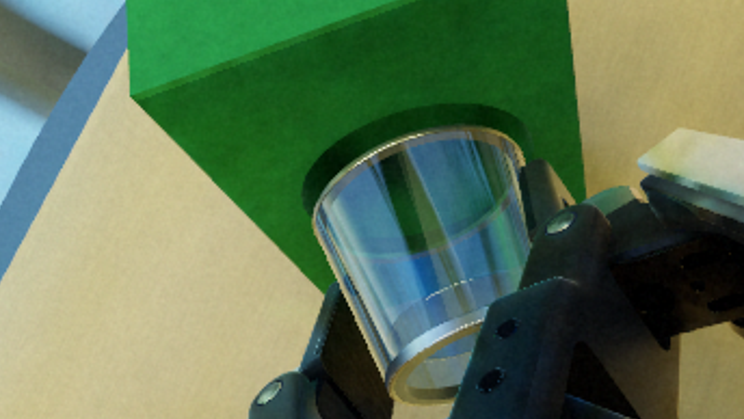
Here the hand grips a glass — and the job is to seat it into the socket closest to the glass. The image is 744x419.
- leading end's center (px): (419, 197)
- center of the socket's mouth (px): (419, 178)
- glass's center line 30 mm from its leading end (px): (466, 315)
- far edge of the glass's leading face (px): (435, 247)
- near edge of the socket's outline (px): (400, 111)
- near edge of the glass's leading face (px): (400, 134)
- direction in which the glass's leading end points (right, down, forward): [-0.29, -0.75, 0.59]
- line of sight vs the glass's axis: 58°
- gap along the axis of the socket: 5 mm
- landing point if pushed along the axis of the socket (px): (415, 180)
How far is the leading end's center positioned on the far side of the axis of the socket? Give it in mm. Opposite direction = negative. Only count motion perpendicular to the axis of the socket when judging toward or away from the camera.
0
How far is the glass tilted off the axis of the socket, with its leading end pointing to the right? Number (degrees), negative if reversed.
-5
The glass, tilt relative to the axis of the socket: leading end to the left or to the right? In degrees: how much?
left, 5°
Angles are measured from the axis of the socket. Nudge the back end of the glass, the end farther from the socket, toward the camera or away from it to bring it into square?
Away from it
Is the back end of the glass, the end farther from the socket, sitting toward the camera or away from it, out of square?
Toward the camera
